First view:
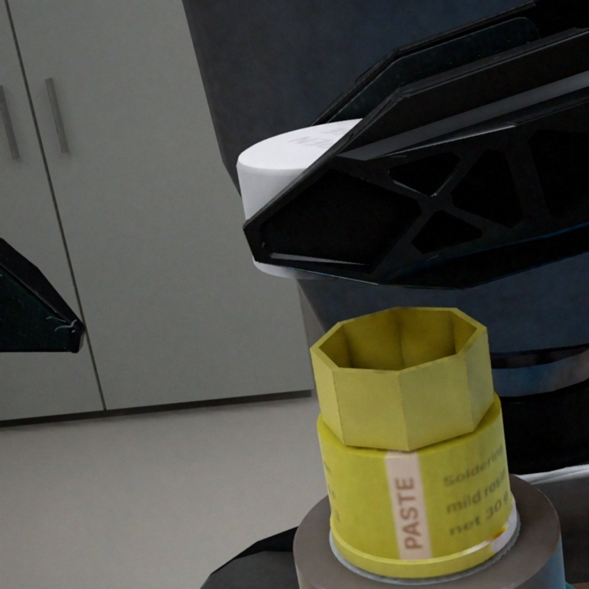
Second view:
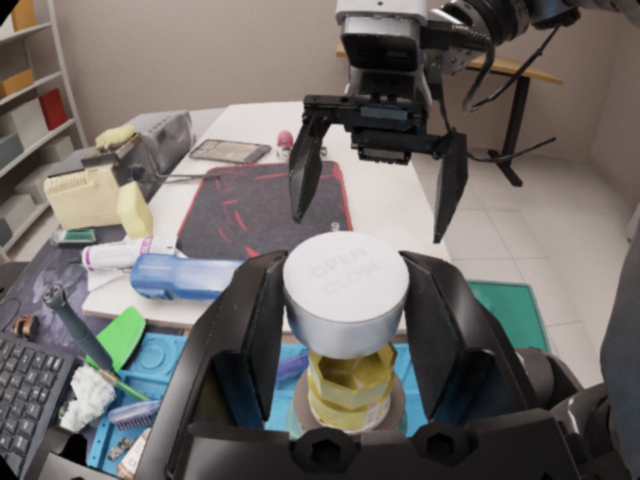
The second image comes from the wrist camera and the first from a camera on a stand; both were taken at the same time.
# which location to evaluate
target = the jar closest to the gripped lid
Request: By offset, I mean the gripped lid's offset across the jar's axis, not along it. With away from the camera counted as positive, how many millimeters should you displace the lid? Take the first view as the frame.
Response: 4 mm
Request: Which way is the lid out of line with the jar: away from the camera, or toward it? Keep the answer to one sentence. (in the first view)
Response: It is out of line toward the camera.
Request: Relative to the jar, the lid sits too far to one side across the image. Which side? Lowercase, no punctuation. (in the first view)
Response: left
